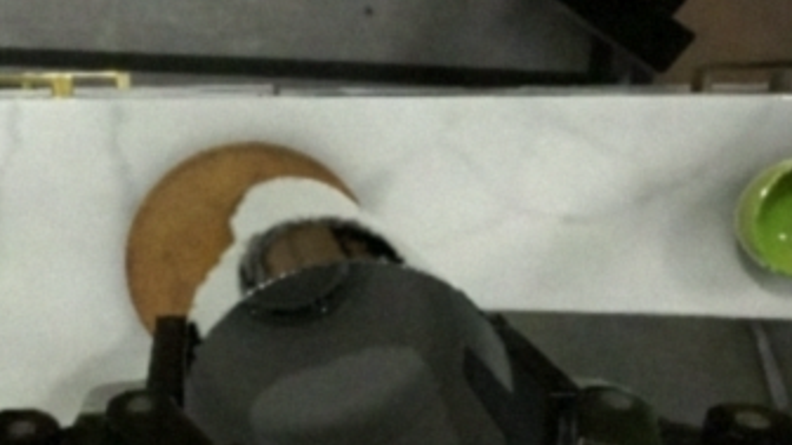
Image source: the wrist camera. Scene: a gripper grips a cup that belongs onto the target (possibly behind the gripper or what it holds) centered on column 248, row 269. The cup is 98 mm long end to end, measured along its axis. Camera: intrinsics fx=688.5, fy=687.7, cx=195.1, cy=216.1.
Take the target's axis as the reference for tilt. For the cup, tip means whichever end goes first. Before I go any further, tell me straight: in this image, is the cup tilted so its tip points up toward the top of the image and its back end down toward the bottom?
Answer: Yes
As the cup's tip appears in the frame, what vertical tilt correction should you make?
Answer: Tip tilted down
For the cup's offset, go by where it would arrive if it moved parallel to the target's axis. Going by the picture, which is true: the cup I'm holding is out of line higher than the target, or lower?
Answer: higher
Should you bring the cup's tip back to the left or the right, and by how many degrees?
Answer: The right, 7°
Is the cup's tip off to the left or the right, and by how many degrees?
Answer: The left, 7°
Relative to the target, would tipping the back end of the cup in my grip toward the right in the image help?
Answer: No
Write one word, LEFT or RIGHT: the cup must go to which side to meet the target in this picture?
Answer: LEFT
